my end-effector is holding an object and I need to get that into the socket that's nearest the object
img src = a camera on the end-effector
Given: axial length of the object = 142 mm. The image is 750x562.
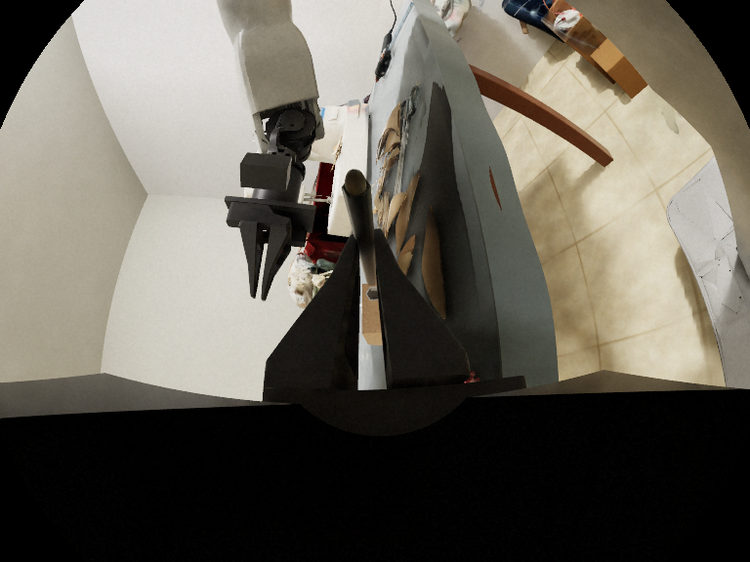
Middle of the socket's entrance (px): (373, 293)
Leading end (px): (371, 280)
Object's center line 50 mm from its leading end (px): (368, 262)
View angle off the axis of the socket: 27 deg
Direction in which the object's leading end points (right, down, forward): [0.02, 0.21, 0.98]
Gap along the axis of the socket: 28.8 mm
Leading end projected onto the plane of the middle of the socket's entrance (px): (376, 297)
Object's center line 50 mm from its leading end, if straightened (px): (361, 241)
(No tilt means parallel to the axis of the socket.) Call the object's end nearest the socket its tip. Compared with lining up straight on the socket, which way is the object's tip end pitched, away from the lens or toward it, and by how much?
Away from the lens, 17°
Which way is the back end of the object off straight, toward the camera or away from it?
Toward the camera, by 17°.
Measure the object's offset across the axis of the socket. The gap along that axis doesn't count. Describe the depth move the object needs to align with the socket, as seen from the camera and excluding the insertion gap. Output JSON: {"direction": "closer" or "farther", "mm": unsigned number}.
{"direction": "farther", "mm": 3.9}
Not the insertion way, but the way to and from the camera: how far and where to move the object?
3.9 mm farther from the camera
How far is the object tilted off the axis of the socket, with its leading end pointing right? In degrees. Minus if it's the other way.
-1
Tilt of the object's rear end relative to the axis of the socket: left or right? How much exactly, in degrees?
Right, 1 deg
